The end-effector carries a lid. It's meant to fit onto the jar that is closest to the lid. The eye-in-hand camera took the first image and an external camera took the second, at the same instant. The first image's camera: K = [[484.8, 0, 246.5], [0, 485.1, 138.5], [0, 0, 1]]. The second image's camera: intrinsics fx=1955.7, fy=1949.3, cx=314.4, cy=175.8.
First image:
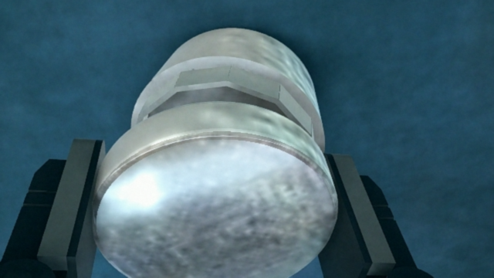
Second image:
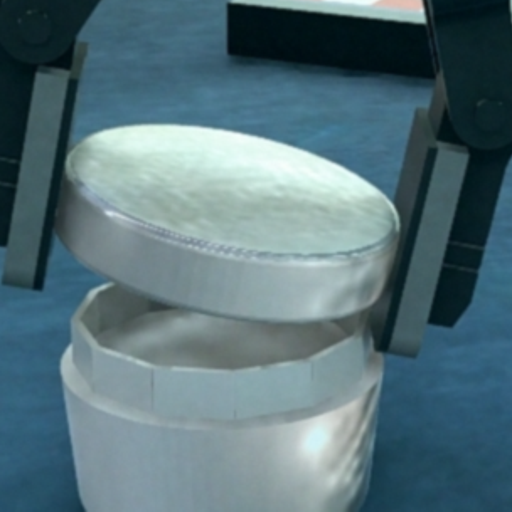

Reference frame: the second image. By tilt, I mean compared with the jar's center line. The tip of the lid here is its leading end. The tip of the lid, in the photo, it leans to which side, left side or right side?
left

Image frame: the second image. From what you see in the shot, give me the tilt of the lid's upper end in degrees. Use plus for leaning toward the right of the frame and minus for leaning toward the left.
12°
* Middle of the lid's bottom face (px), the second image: [221, 249]
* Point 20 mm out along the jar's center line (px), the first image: [209, 217]
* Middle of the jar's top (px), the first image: [222, 163]

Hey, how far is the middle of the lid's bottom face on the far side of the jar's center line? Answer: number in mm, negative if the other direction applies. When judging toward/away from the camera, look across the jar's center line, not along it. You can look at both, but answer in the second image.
-0.2
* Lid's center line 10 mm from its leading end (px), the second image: [232, 194]

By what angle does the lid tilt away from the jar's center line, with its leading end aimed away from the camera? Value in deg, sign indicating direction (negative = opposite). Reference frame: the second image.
2

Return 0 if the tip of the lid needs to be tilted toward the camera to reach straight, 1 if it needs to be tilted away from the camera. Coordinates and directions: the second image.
0
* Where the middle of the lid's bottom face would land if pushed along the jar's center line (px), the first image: [221, 164]
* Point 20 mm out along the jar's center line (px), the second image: [221, 200]
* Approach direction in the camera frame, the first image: [0.10, -0.58, 0.81]
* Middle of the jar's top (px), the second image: [222, 312]
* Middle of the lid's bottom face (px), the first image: [215, 193]
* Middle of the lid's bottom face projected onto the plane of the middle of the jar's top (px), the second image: [221, 313]
